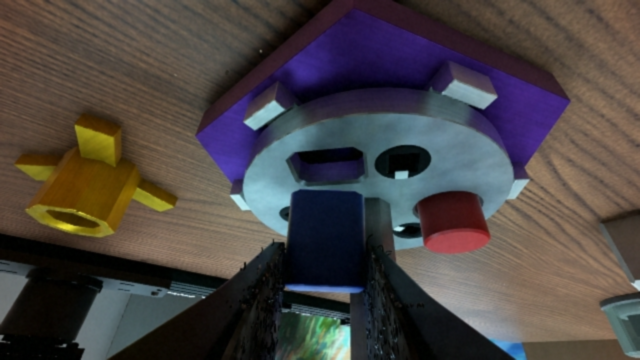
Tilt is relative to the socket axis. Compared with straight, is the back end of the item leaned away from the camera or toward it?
Away from the camera
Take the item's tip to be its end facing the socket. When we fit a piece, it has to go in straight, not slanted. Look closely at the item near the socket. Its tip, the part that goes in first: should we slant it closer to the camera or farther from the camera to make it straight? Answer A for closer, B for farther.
B
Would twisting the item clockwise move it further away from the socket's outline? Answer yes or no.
Yes
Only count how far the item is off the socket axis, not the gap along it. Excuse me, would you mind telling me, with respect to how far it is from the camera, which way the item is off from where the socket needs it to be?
Too far from the camera
